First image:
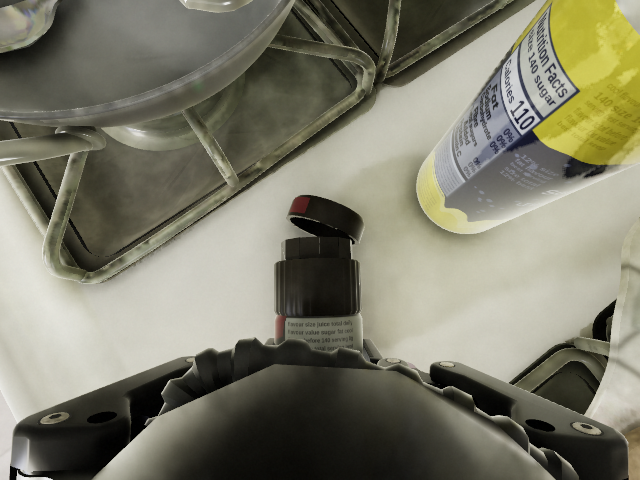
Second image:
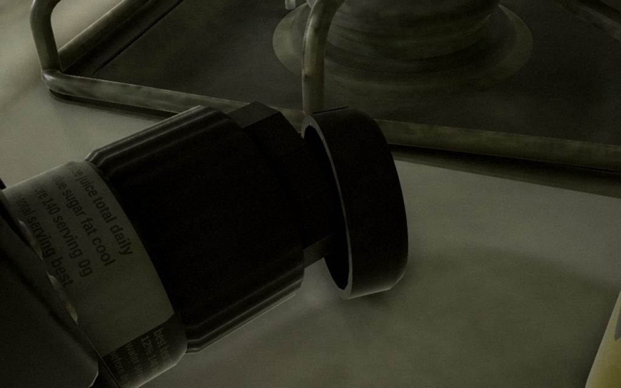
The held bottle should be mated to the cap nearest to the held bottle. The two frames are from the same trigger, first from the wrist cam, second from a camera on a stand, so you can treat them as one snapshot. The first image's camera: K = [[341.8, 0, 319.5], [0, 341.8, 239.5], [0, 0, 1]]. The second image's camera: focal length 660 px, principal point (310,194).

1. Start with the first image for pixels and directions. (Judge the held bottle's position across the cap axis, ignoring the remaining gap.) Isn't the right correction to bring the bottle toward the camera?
No
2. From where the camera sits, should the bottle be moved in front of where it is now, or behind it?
behind
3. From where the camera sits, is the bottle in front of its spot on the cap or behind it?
in front
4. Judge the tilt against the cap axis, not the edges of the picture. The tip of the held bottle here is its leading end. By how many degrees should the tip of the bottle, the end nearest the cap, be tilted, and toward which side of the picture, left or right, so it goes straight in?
21° to the right
